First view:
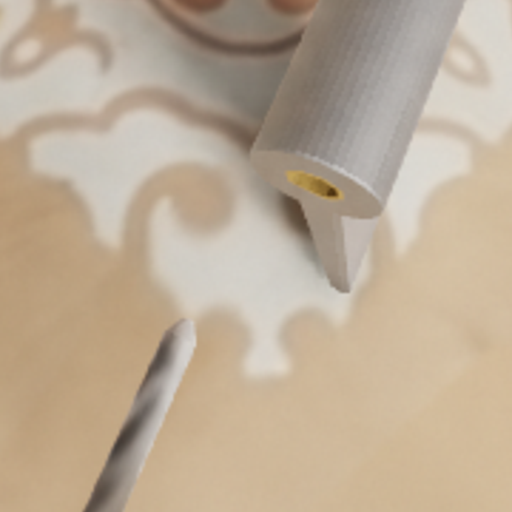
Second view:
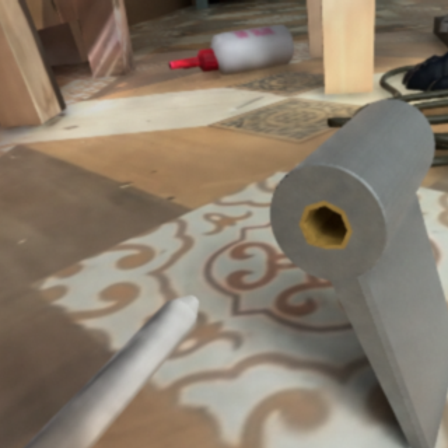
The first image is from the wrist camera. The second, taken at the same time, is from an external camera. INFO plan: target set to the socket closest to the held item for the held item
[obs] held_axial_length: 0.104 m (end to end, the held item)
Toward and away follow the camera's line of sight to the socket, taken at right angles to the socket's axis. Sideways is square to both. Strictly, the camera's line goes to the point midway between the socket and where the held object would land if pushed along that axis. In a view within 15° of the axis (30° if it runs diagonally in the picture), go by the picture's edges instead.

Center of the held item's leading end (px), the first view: (188, 319)
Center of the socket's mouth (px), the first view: (314, 185)
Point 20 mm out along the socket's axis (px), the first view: (267, 297)
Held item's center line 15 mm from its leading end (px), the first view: (147, 413)
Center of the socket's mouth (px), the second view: (325, 227)
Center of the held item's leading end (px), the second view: (193, 300)
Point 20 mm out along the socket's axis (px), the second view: (279, 284)
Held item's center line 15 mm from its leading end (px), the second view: (128, 371)
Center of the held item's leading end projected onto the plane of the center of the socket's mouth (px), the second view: (276, 217)
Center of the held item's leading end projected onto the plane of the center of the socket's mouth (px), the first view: (260, 157)

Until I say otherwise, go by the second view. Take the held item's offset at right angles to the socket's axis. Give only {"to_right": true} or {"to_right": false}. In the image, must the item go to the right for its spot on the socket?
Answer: {"to_right": true}

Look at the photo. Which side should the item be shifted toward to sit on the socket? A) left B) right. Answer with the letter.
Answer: B

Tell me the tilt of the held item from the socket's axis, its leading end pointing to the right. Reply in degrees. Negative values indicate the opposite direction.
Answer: -2

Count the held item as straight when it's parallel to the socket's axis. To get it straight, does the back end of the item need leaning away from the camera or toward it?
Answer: Toward the camera

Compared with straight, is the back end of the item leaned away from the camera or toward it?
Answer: Away from the camera
